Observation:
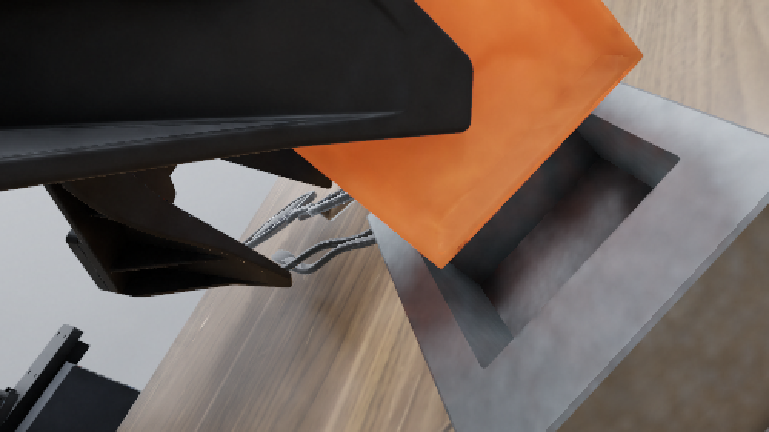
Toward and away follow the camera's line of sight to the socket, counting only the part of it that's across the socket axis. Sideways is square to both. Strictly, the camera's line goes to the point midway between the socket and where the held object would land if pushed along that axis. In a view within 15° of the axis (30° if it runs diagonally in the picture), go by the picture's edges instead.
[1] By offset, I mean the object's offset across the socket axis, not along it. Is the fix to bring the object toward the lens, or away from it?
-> Toward the lens, 5 mm.

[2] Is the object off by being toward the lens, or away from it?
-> Away from the lens, 5 mm.

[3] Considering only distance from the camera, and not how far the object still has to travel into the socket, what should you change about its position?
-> Move it closer to the camera

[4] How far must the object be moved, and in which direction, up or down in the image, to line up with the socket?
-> 8 mm down

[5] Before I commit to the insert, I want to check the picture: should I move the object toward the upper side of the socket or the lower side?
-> Move it toward the lower side in the picture.

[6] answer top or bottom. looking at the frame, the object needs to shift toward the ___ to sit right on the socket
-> bottom

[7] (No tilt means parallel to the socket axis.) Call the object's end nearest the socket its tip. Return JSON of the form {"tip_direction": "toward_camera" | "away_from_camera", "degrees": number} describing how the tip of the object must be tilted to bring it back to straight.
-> {"tip_direction": "away_from_camera", "degrees": 6.1}

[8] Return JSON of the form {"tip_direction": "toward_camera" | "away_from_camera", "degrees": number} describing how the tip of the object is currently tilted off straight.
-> {"tip_direction": "toward_camera", "degrees": 6.1}

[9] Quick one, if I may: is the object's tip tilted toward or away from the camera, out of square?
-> Toward
